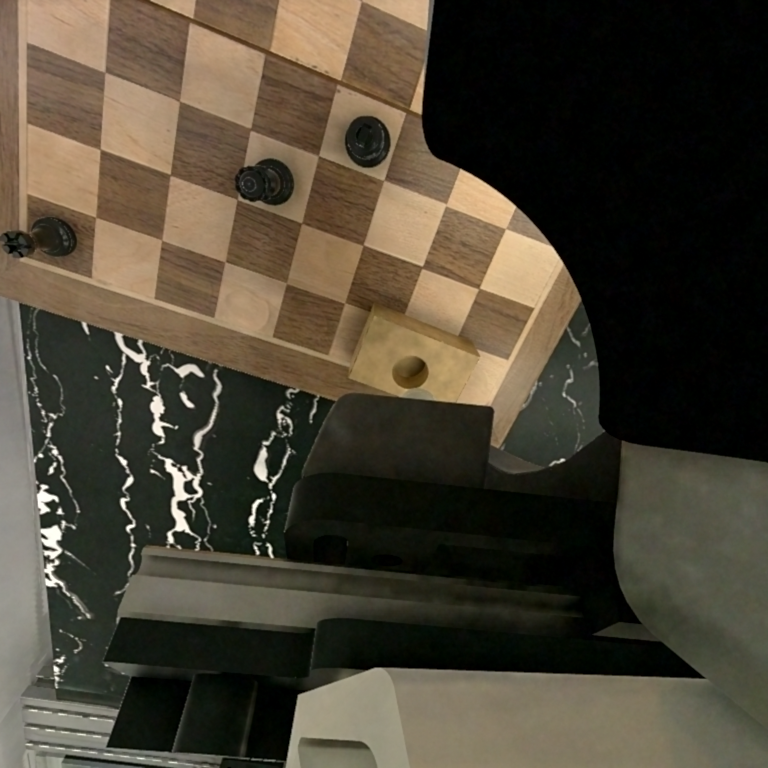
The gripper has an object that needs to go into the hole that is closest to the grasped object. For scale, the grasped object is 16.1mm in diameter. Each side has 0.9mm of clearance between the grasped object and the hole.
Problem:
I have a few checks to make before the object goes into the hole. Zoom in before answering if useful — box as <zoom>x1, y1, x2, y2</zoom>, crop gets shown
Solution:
<zoom>340, 310, 470, 440</zoom>
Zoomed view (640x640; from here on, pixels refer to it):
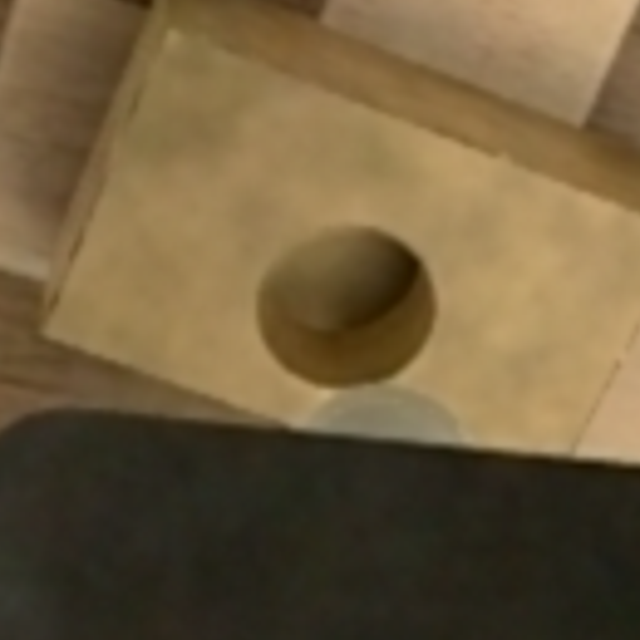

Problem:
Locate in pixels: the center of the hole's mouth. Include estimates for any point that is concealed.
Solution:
(346, 308)

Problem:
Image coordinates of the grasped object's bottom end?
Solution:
(379, 474)

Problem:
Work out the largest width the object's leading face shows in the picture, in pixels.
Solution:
196 px

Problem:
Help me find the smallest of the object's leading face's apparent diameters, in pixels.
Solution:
181 px

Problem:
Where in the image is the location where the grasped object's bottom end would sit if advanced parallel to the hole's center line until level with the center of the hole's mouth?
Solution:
(350, 292)

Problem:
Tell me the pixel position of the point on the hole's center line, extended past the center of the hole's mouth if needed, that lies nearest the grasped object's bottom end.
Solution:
(374, 493)

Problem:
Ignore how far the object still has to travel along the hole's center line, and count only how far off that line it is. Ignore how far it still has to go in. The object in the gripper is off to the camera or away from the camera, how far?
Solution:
To the camera, 1.7 mm.

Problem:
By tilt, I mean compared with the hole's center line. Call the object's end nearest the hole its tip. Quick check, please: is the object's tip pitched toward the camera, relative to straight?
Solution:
No

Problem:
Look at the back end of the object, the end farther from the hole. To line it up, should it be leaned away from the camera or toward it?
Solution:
Away

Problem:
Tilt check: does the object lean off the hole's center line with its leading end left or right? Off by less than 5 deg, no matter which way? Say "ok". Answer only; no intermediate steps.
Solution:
ok
